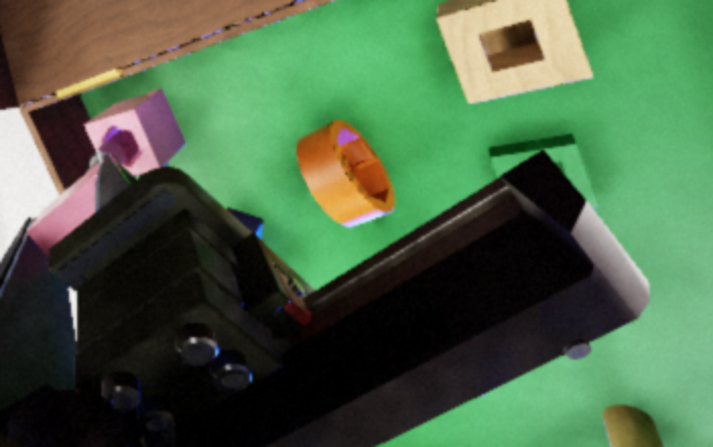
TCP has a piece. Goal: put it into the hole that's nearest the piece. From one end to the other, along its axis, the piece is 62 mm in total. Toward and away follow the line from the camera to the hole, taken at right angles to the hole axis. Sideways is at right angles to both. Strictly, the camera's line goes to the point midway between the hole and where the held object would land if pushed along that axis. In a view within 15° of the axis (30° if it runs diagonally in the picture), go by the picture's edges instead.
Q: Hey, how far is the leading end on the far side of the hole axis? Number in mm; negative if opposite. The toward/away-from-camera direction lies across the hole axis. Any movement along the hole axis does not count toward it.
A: 4.3

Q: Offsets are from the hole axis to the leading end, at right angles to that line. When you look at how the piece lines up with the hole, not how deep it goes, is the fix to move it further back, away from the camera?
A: No

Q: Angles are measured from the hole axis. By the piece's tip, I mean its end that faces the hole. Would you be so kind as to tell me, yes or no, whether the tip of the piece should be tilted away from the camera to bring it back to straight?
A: No

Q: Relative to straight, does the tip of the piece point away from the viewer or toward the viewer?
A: away

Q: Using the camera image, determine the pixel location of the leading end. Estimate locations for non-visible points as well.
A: [111, 155]

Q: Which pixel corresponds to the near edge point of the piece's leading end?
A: [121, 146]

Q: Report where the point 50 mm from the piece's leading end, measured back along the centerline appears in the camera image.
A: [82, 203]

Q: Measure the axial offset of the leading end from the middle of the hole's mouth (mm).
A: 3.0 mm

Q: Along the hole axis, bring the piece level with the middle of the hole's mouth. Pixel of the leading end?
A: [114, 152]

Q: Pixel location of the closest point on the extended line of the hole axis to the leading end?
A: [117, 149]
